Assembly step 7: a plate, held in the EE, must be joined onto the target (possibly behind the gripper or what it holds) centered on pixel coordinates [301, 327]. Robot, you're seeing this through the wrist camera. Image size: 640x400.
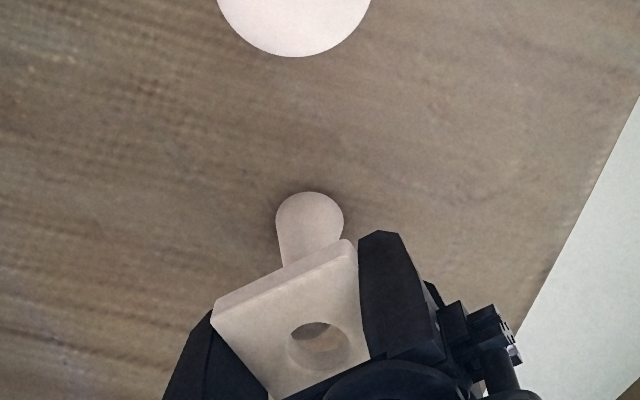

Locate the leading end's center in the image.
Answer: x=321, y=325
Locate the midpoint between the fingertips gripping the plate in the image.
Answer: x=311, y=301
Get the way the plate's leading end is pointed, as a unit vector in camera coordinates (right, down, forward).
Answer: [0.04, -0.47, 0.88]
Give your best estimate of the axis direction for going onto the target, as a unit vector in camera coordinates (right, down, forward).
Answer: [0.03, -0.47, 0.88]
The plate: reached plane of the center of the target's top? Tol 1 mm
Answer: yes
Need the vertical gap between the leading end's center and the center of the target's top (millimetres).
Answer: 1
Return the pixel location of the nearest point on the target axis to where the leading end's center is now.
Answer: x=301, y=329
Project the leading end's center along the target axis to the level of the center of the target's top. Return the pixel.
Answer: x=321, y=323
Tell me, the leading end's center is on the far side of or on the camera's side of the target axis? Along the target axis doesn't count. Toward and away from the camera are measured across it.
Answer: camera's side
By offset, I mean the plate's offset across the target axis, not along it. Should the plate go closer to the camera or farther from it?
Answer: Farther
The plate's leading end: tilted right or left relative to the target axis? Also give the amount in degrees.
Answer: 1° right
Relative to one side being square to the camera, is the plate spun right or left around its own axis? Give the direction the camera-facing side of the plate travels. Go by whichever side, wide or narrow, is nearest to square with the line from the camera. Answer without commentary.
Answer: left
